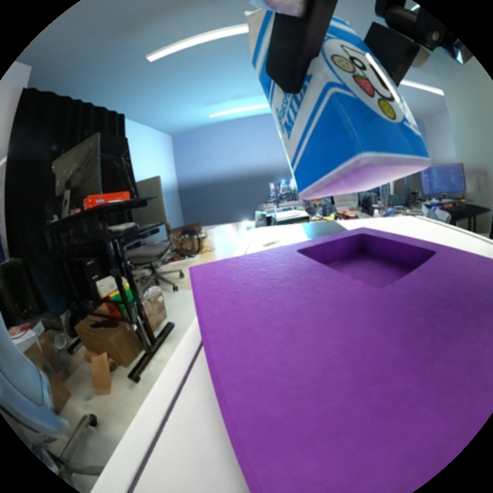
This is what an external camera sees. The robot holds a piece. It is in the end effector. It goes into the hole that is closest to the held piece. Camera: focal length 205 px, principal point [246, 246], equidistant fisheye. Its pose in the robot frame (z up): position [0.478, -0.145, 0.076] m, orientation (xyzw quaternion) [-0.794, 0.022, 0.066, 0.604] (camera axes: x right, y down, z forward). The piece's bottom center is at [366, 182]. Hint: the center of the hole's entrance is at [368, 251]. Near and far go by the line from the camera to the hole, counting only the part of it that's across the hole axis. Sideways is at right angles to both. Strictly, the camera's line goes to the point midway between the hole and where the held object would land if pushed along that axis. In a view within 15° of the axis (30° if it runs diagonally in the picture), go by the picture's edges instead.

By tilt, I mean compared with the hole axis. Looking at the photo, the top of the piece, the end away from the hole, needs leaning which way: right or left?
right
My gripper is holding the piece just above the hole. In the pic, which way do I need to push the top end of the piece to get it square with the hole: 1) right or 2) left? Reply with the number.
1
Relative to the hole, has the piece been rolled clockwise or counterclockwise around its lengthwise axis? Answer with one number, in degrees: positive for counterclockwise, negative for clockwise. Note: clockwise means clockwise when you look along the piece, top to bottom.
-5
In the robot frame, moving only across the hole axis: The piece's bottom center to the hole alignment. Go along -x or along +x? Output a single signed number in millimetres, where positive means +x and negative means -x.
0
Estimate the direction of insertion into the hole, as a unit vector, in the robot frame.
[0.00, 0.00, -1.00]
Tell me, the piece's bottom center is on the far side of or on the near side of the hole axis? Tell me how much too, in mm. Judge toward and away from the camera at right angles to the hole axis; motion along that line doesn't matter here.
0 mm
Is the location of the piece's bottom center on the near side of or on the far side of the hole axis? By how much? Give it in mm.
0 mm
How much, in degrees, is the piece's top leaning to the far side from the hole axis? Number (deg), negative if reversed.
8
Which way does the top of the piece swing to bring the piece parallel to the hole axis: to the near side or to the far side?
Near side
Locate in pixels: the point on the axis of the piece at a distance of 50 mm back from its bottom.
[319, 74]
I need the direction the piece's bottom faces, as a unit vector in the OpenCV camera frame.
[0.23, 0.97, 0.02]
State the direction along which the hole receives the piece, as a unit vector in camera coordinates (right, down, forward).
[0.13, 0.96, 0.26]
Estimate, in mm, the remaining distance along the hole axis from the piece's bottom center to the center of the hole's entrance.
25 mm
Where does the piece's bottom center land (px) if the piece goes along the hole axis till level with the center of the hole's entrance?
[368, 251]
